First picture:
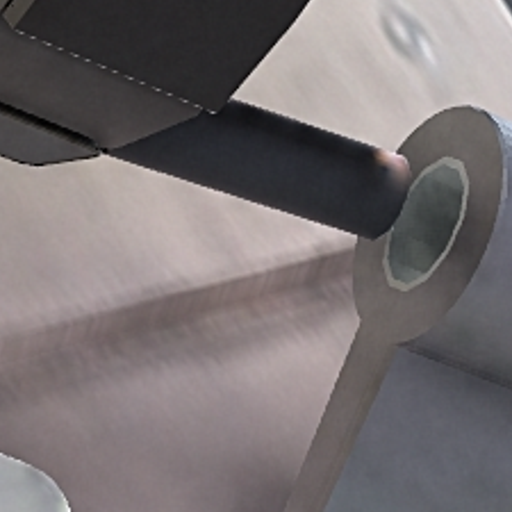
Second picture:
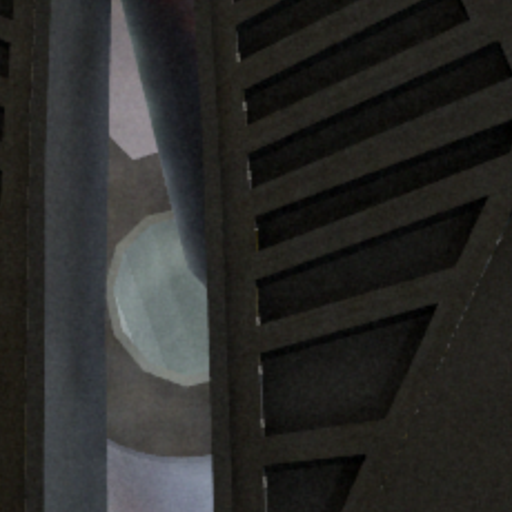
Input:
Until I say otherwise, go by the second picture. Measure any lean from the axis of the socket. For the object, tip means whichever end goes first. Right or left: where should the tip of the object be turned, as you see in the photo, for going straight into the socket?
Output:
right
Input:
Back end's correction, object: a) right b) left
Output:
b
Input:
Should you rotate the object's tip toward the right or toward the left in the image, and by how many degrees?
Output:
Toward the right, 2°
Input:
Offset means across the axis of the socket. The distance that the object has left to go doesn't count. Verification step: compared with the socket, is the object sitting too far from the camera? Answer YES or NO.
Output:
YES
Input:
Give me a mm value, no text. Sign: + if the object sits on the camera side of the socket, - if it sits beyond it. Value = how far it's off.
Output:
-1.5
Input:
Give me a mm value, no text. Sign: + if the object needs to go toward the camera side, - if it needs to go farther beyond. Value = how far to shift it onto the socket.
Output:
1.5
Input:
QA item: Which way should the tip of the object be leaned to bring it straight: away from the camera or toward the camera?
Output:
The tip should be leaned 5° away from the camera.
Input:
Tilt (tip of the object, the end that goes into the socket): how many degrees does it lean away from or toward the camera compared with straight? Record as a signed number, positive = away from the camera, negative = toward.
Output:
-5°
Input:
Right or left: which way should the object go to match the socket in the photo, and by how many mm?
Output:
Left, 5.8 mm
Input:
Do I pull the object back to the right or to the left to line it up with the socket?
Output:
left
